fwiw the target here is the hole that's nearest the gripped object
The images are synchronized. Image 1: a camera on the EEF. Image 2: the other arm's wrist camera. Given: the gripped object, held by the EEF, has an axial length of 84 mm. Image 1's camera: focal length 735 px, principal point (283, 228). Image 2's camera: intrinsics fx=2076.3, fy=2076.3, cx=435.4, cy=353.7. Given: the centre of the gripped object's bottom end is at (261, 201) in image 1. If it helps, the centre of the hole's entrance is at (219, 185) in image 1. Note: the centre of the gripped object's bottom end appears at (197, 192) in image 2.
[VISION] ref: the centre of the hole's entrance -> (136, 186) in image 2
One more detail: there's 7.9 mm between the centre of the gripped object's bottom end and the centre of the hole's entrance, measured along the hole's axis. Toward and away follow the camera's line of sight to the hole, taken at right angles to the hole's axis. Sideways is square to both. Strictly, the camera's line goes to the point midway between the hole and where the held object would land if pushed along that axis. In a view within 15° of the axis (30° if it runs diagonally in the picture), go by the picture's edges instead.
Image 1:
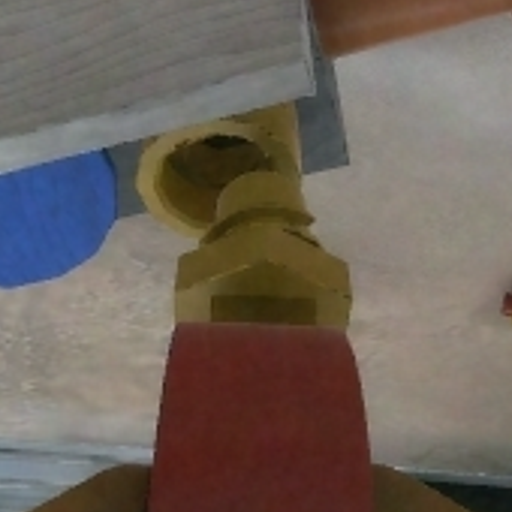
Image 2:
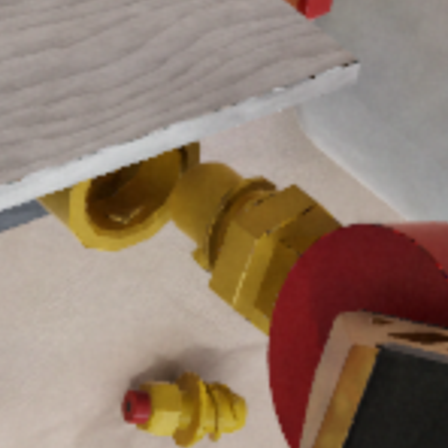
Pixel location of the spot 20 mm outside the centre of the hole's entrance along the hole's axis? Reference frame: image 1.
(215, 266)

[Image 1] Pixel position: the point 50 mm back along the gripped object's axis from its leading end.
(260, 466)

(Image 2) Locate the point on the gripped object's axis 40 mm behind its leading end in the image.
(332, 303)

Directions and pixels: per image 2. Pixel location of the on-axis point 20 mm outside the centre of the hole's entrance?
(200, 244)

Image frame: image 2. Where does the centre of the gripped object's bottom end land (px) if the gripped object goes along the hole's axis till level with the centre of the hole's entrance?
(172, 169)

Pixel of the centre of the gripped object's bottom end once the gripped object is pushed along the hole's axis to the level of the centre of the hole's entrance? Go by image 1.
(261, 172)

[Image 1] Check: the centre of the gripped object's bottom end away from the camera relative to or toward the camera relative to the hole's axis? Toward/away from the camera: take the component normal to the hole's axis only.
Toward

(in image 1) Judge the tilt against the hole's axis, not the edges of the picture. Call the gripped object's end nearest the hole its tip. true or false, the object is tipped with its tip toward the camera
false

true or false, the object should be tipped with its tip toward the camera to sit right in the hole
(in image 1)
true

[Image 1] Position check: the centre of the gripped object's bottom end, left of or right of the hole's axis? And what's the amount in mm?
Right, 7 mm

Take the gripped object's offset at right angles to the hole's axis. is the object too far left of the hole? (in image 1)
no
